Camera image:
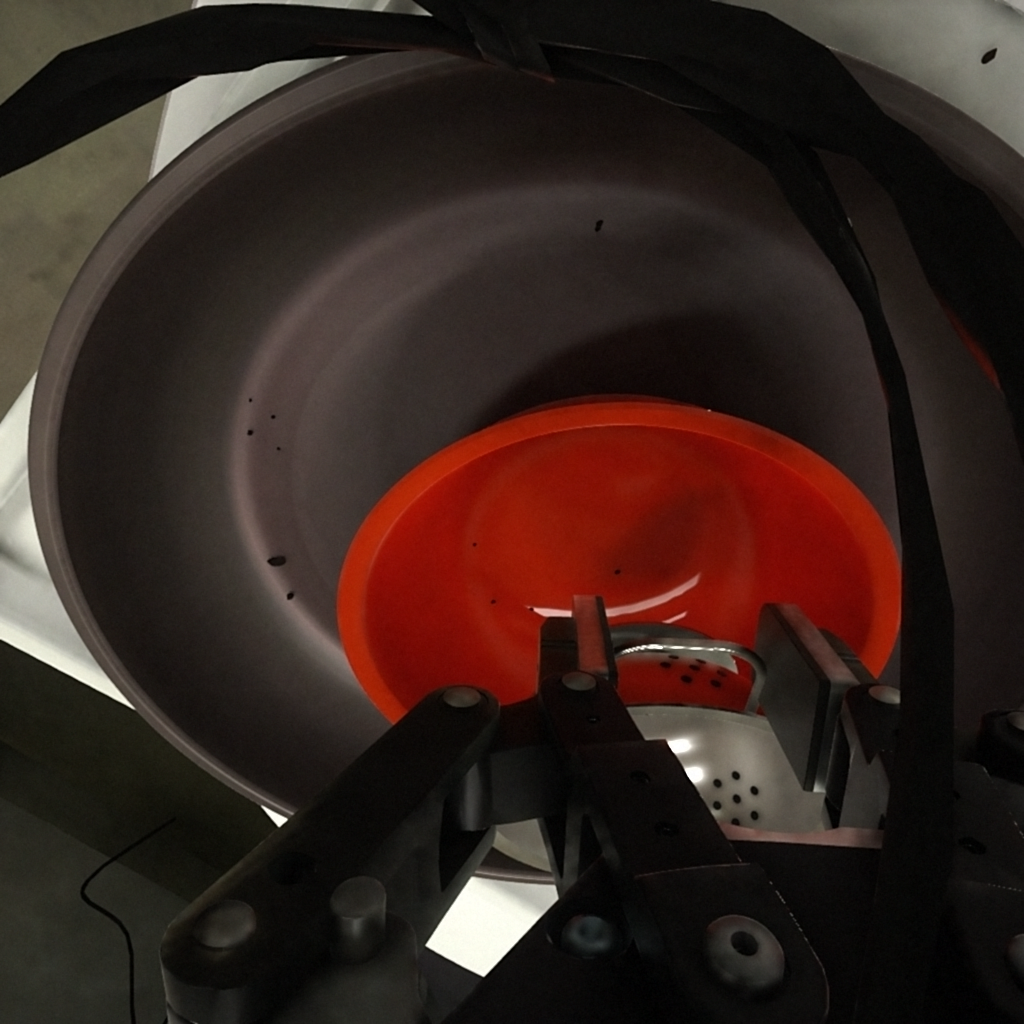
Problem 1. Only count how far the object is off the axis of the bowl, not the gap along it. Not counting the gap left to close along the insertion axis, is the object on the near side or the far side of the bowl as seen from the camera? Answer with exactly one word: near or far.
far
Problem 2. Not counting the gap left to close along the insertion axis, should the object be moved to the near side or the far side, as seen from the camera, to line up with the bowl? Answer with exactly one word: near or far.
near
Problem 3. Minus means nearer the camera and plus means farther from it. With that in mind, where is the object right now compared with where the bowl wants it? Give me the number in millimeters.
+12 mm
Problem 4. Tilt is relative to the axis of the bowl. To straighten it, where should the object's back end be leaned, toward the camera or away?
It should be leaned toward the camera.
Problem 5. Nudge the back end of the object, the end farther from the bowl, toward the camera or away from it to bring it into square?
Toward the camera
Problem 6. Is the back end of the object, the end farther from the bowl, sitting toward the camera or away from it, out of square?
Away from it
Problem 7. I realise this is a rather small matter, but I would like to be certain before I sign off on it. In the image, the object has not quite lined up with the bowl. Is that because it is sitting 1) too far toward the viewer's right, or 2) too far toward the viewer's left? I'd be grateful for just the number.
1
